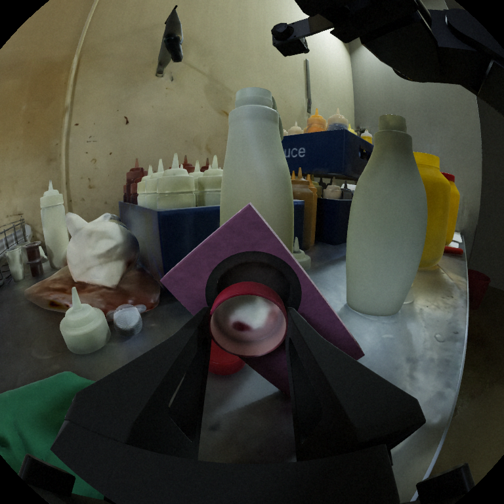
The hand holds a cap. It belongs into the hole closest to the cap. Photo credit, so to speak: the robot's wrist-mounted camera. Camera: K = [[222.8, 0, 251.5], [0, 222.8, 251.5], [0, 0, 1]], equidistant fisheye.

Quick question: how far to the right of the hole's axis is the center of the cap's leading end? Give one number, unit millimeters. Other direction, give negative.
-2
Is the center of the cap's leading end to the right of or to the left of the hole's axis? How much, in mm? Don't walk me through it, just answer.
Left, 2 mm
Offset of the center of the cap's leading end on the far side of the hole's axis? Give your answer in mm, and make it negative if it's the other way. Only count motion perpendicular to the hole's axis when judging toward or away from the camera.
9
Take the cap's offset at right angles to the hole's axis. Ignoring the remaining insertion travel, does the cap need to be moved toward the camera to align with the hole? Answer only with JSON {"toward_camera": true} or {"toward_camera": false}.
{"toward_camera": true}
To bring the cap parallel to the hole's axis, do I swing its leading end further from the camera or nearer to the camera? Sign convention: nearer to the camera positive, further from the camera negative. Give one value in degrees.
1
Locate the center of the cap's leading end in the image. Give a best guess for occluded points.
(248, 312)
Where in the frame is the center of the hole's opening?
(253, 297)
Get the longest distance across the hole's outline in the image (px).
78 px
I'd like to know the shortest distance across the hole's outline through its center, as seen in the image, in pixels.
68 px
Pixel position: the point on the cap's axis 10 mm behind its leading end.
(248, 323)
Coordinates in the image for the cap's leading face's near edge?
(250, 280)
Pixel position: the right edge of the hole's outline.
(292, 299)
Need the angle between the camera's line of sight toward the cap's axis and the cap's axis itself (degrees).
32 deg
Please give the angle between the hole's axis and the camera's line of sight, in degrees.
29 deg
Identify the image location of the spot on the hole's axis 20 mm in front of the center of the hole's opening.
(252, 320)
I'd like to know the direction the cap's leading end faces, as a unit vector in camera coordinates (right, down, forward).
[0.00, -0.28, 0.96]
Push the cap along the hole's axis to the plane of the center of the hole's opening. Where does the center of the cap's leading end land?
(248, 312)
